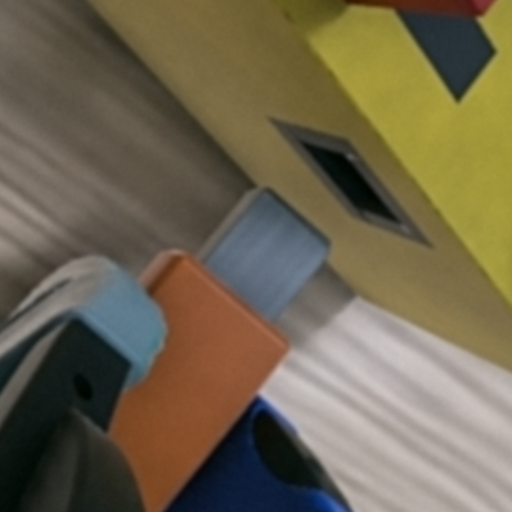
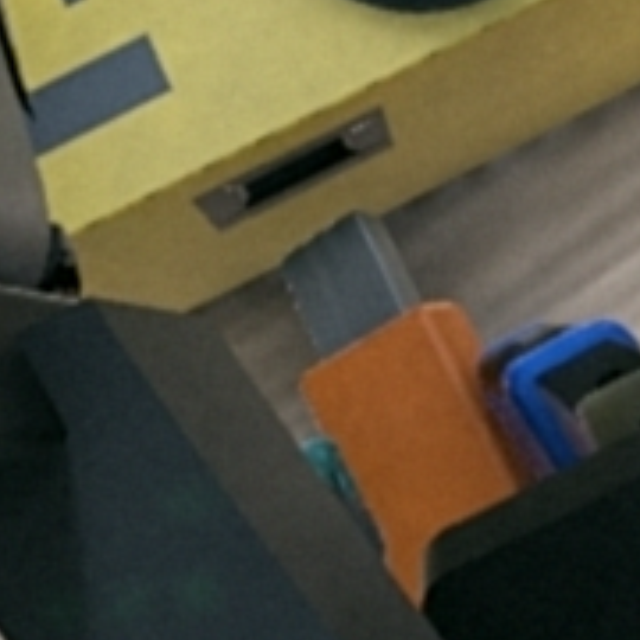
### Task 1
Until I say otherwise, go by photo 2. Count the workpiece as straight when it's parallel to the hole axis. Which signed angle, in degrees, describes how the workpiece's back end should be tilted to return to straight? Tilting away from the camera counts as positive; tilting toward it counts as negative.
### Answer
-2°
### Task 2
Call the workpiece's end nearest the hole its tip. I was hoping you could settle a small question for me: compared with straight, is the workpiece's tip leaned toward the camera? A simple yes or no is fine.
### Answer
Yes
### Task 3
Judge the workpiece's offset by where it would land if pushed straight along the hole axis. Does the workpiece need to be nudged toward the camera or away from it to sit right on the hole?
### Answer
Toward it
